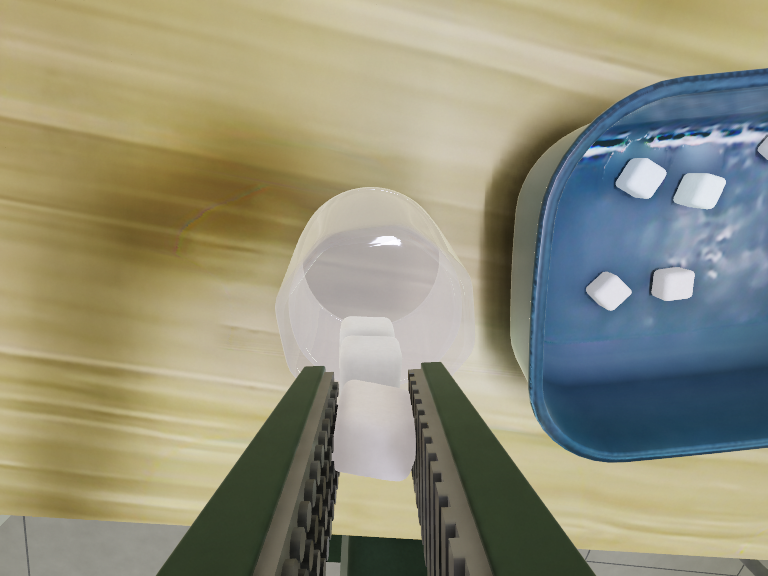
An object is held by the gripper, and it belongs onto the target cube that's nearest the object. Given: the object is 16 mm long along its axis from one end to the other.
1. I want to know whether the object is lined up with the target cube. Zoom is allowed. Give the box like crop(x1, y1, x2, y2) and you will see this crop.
crop(260, 260, 470, 470)
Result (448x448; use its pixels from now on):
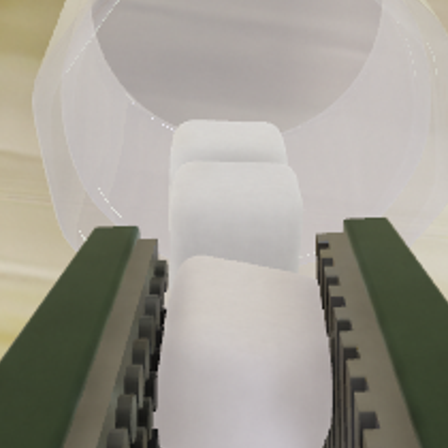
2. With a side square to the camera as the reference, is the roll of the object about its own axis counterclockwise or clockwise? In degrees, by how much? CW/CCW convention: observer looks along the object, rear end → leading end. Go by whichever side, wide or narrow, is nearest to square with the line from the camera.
clockwise, 14°
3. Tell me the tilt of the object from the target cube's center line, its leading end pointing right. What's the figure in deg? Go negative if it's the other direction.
+1
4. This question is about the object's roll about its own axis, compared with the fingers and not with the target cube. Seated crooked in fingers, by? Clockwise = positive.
+15°
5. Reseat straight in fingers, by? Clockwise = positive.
-15°
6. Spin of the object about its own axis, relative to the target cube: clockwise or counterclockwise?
clockwise
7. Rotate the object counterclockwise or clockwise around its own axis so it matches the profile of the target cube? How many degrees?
counterclockwise, 10°
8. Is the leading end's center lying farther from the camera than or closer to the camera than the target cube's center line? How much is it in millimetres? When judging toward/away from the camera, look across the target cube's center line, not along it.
closer, 2.1 mm
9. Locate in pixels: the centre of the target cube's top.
(236, 260)
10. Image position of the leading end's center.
(245, 309)
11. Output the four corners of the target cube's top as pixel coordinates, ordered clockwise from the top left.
(176, 201), (302, 205), (292, 315), (172, 312)
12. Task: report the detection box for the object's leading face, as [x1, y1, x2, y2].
[160, 243, 331, 371]
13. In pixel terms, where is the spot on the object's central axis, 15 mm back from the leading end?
(246, 406)
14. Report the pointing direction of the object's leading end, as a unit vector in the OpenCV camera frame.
[-0.03, -0.27, 0.96]
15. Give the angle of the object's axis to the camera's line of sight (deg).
33°
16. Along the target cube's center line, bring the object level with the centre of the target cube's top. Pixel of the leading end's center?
(241, 244)
